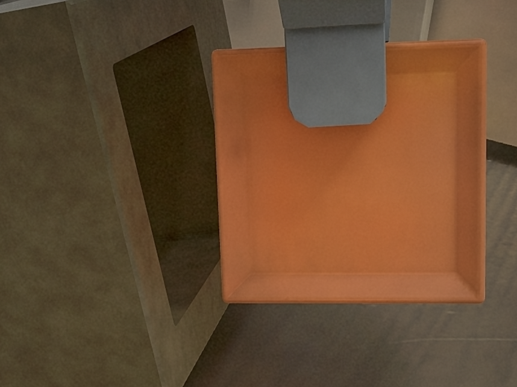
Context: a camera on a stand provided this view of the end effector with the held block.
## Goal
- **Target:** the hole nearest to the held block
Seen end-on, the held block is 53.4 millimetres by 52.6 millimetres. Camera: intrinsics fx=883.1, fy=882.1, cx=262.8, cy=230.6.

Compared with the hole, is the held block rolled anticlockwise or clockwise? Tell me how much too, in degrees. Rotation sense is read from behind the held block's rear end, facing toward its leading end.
clockwise, 10 degrees
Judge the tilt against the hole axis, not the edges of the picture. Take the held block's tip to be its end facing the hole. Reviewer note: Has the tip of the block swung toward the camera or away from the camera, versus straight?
The tip has swung 5° toward the camera.
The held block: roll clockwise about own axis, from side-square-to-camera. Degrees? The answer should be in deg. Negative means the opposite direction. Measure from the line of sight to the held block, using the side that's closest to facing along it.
-6
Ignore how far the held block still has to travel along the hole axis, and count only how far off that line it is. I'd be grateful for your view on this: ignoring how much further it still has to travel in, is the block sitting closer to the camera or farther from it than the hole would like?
farther
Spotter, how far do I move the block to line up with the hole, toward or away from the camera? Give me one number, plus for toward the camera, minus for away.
+1.6 mm
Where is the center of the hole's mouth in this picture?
(185, 163)
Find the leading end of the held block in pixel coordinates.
(238, 166)
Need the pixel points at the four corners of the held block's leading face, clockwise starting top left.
(209, 49), (252, 55), (259, 254), (221, 304)
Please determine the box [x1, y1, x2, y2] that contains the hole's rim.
[111, 24, 237, 328]
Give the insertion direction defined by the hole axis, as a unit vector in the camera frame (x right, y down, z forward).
[-0.96, 0.10, 0.25]
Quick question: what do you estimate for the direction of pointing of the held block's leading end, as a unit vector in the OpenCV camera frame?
[-0.99, 0.01, 0.15]
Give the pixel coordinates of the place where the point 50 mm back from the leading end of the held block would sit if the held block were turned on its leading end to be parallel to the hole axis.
(455, 139)
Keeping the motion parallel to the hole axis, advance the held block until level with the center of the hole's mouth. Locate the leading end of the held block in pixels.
(188, 173)
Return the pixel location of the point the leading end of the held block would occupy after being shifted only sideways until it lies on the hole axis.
(235, 156)
